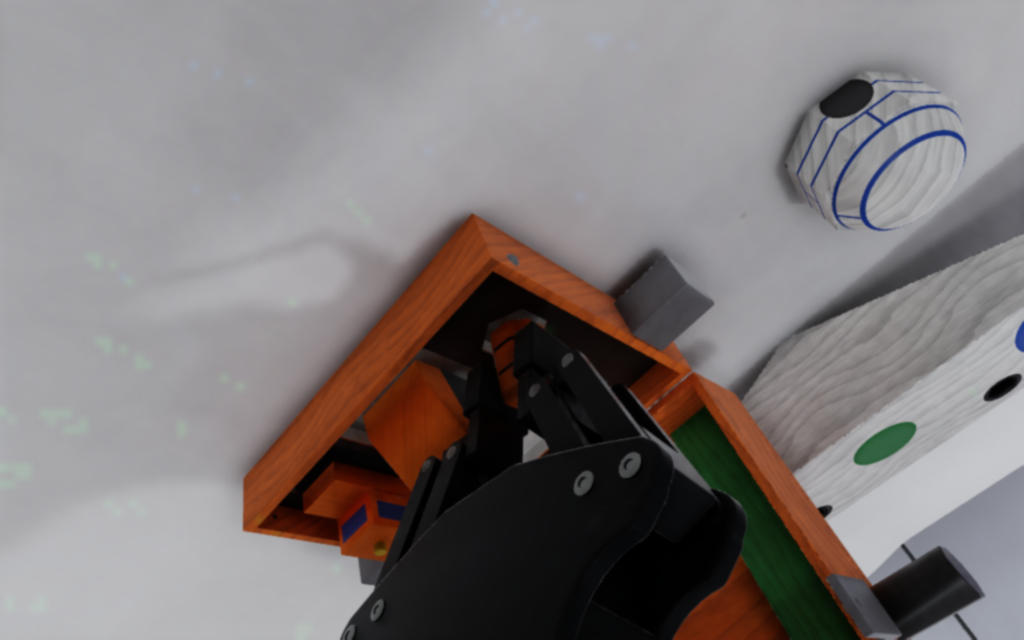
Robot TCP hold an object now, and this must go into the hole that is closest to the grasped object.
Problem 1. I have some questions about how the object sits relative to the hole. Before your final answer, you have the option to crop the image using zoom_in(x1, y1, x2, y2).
zoom_in(460, 260, 580, 380)
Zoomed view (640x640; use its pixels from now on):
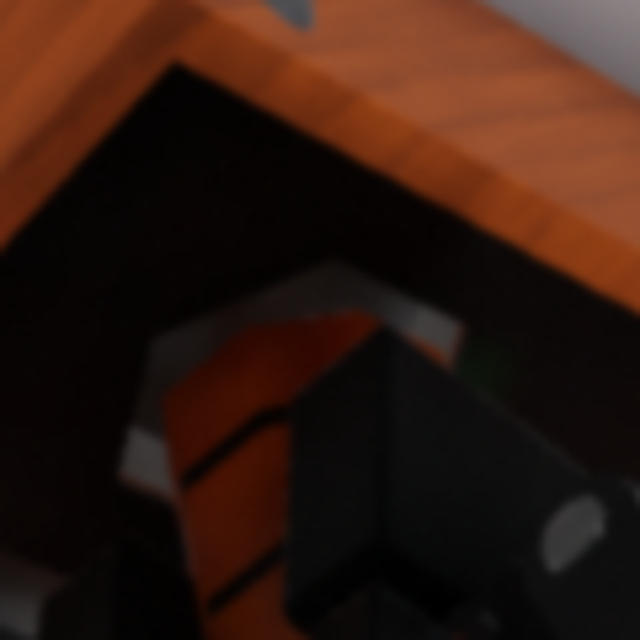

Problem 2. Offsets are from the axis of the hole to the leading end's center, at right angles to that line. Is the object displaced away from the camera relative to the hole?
No

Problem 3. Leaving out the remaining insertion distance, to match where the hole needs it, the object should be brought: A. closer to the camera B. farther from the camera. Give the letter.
B

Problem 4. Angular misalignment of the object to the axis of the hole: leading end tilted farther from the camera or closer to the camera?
closer

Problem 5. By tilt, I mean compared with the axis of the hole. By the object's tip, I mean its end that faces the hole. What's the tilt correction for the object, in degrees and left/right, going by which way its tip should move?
7° left

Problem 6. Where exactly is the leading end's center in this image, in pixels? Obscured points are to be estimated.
(302, 402)

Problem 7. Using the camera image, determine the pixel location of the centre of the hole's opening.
(292, 406)

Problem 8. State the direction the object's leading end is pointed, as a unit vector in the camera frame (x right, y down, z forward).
[-0.18, -0.75, 0.64]

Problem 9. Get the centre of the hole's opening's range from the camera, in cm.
19.0 cm

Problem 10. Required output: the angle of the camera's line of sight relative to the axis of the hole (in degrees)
47°

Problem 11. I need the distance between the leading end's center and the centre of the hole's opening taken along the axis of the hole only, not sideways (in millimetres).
1.6 mm

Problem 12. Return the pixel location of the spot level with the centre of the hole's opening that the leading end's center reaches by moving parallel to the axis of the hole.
(293, 381)

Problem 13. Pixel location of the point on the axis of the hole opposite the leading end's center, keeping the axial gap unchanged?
(300, 426)
